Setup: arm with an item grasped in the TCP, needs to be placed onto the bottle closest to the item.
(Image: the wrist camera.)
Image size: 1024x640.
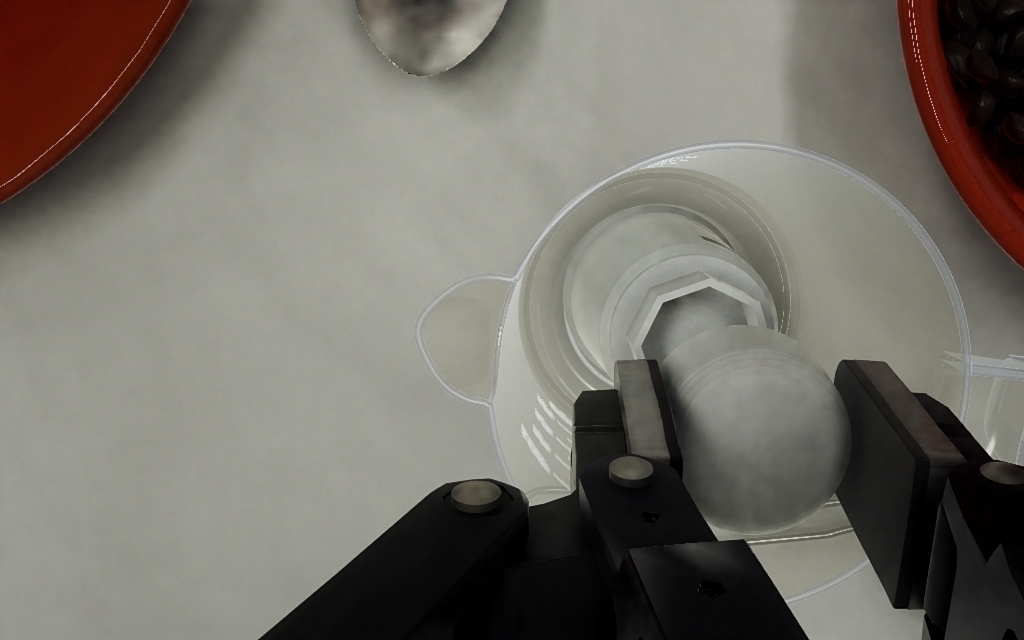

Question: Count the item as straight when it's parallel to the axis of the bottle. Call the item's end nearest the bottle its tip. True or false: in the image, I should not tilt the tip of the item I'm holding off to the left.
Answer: False

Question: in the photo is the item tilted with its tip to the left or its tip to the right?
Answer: right

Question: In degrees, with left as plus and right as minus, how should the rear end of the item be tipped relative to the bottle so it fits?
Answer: -2°

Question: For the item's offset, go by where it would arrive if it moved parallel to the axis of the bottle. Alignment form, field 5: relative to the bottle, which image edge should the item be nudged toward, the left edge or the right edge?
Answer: Left edge

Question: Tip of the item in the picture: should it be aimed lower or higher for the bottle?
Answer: higher

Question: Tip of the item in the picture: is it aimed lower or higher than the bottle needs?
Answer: lower

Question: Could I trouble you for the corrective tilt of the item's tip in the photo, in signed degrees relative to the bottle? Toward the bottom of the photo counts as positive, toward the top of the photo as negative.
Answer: -2°

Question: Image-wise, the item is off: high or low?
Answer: Low

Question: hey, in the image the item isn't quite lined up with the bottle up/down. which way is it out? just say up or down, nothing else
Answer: down

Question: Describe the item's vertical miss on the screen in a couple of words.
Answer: Too far down
